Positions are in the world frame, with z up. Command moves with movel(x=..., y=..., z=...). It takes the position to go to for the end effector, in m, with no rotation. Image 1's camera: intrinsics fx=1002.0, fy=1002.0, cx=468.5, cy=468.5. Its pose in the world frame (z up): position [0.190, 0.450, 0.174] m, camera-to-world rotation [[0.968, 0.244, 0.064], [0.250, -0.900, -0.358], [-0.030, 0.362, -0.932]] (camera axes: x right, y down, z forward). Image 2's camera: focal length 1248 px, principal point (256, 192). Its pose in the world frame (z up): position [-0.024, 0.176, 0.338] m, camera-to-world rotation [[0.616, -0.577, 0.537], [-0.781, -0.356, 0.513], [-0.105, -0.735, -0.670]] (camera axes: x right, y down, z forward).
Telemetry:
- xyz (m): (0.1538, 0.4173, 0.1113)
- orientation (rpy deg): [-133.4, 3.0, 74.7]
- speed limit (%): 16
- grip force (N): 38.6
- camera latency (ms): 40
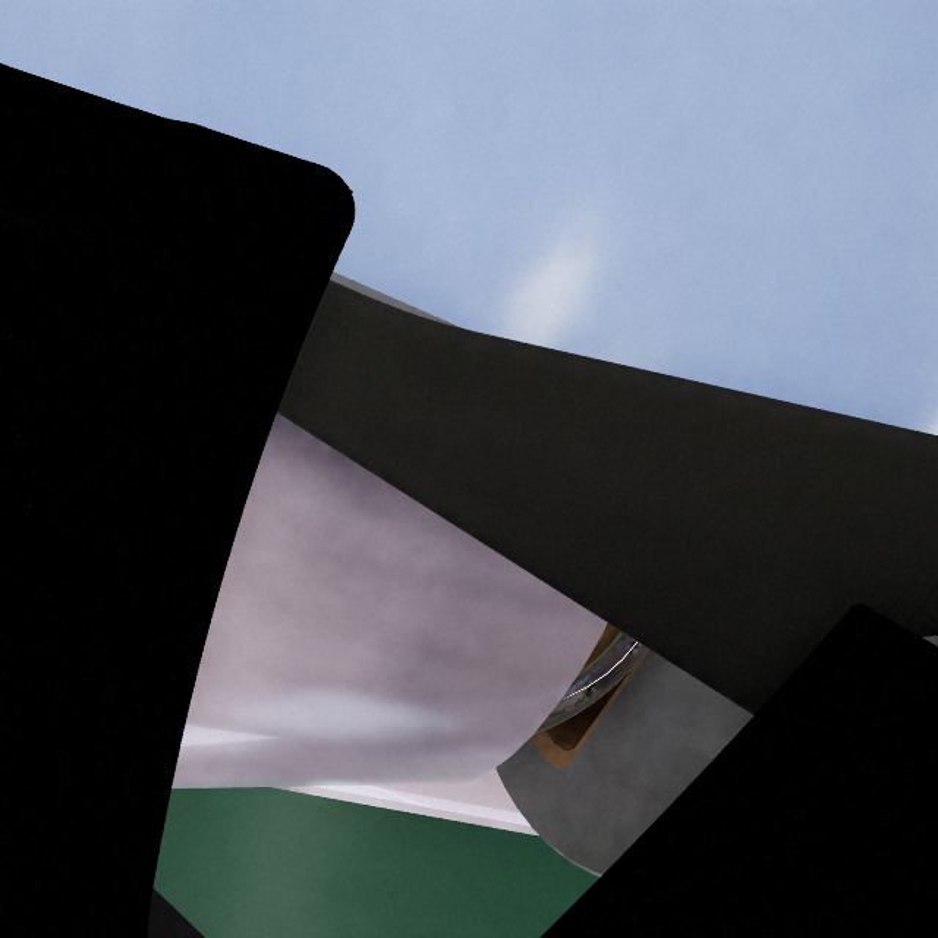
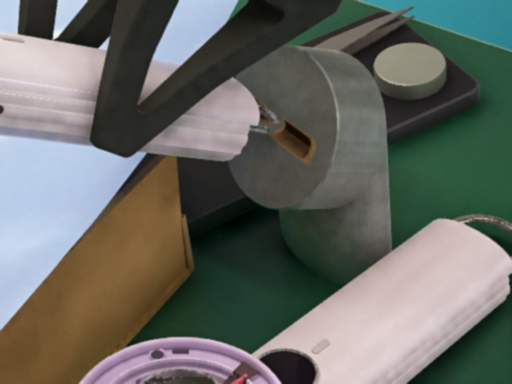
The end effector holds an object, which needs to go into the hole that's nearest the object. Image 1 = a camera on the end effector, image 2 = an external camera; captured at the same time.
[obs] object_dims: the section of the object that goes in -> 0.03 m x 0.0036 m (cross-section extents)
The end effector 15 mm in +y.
movel(x=0.1538, y=0.4323, z=0.1113)
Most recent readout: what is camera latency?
40 ms
